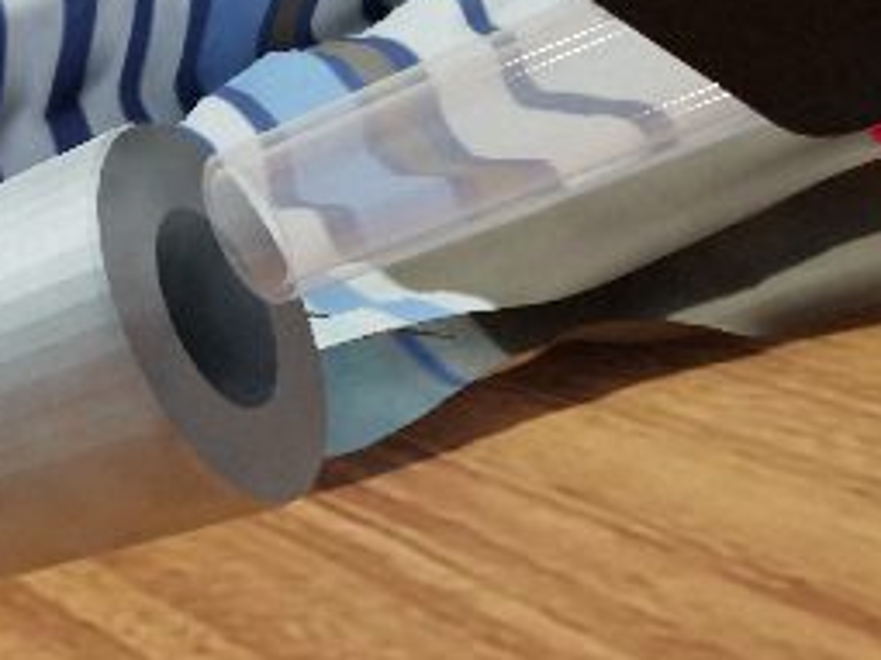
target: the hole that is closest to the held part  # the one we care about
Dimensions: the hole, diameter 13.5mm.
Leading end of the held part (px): (249, 227)
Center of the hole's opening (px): (218, 306)
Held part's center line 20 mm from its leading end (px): (573, 96)
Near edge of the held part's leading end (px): (216, 239)
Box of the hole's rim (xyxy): [155, 207, 278, 409]
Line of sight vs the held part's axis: 67°
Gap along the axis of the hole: 2.3 mm
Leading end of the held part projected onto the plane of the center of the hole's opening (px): (217, 240)
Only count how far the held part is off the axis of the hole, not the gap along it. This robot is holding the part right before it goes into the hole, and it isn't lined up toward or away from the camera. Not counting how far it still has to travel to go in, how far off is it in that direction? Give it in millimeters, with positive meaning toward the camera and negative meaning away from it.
-3.8 mm
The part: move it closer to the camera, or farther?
Closer
